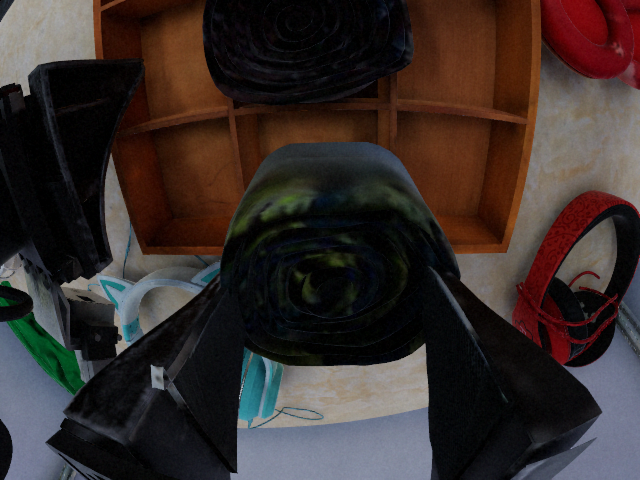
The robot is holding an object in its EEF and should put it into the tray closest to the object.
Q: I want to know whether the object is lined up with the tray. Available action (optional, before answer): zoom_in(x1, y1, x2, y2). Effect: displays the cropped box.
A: zoom_in(140, 0, 470, 330)
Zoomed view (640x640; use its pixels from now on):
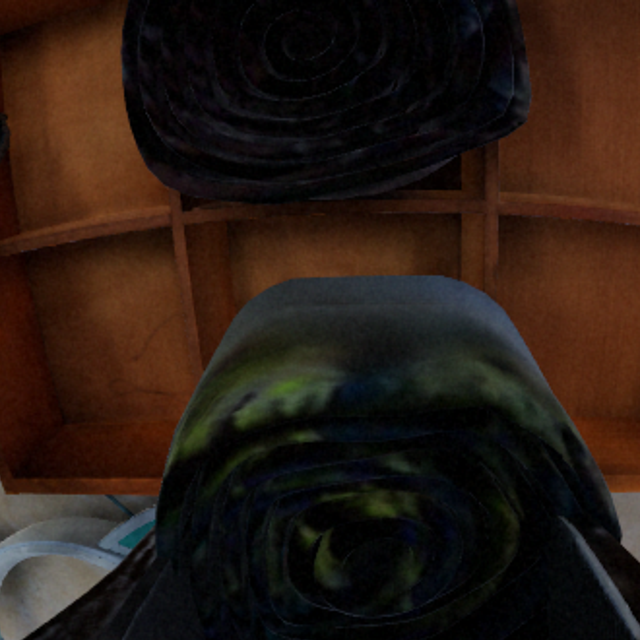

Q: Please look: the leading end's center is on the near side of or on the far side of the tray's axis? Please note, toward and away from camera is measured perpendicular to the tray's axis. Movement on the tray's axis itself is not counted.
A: Far side

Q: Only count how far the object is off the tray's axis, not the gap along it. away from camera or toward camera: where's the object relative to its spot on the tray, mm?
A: away from camera, 10.3 mm

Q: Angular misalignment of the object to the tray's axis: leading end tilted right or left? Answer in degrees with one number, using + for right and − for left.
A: -1

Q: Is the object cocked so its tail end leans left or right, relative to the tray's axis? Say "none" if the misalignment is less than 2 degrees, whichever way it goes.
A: none

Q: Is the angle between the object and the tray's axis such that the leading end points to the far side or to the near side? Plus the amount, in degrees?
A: Near side, 5 degrees
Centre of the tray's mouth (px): (338, 356)
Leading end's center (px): (376, 419)
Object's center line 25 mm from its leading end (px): (377, 475)
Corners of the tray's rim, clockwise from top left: (183, 224), (486, 211), (473, 477), (221, 480)
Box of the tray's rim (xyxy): [183, 211, 486, 480]
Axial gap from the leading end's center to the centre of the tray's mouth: 17.1 mm
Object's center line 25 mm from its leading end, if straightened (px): (376, 467)
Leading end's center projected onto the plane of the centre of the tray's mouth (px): (376, 393)
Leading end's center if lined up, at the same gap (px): (334, 379)
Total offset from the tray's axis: 15.7 mm
